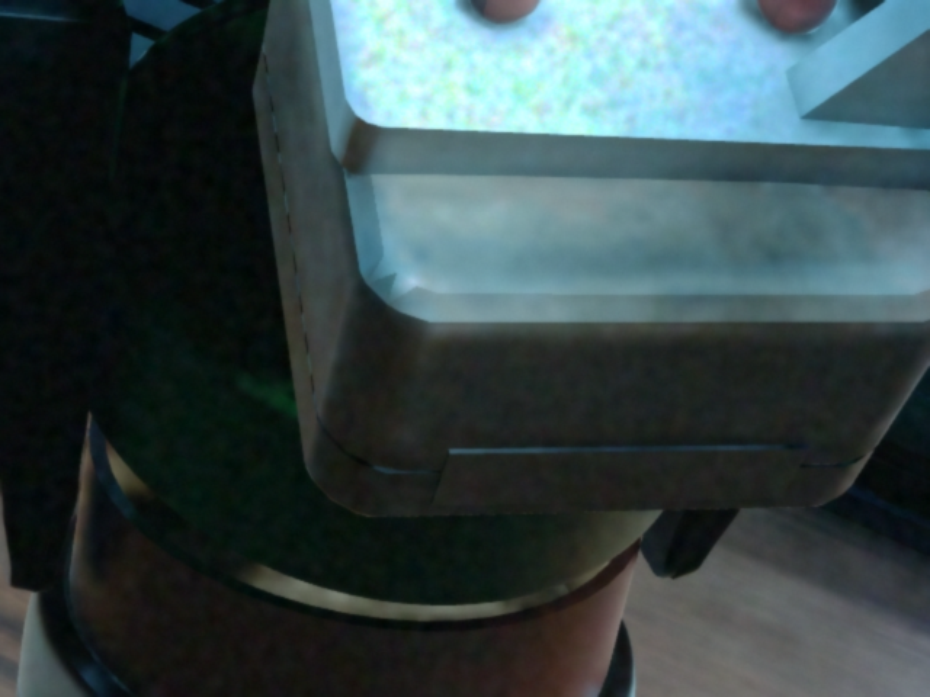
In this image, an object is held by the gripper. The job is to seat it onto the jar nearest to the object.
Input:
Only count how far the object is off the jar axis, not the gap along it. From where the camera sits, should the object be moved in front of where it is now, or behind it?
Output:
in front
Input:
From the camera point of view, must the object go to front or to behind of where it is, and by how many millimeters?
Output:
To front, 2 mm
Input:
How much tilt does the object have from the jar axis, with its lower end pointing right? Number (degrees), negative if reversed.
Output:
-6
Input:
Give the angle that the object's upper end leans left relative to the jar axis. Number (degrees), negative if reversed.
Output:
-6
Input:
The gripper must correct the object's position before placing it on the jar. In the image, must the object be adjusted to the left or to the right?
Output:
To the right
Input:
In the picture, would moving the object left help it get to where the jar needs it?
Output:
No
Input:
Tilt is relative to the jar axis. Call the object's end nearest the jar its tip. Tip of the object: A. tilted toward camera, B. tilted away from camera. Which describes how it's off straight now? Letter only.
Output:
B
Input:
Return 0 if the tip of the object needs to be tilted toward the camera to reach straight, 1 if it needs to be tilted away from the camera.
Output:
0
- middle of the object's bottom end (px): [385, 340]
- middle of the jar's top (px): [370, 461]
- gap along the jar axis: 13 mm
